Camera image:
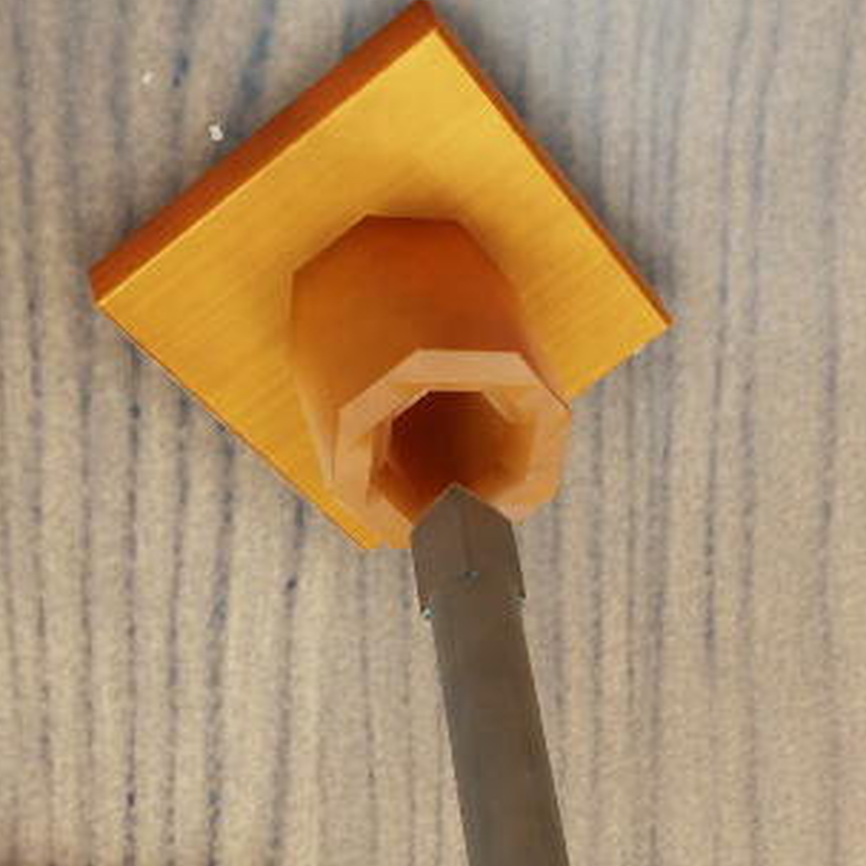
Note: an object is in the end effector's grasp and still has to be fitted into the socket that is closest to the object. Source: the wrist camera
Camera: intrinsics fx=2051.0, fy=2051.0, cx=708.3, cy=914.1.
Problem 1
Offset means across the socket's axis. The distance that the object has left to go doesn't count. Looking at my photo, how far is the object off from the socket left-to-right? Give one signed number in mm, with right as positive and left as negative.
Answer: -1.7 mm
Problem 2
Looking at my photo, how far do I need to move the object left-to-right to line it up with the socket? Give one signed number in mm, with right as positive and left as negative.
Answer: +1.7 mm
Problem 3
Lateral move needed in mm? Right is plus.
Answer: 1.7 mm
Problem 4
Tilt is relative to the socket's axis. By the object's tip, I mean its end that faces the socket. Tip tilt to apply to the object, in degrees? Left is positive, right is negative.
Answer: +7°
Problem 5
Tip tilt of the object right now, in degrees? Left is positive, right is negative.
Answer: -7°
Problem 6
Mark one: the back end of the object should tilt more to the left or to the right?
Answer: right
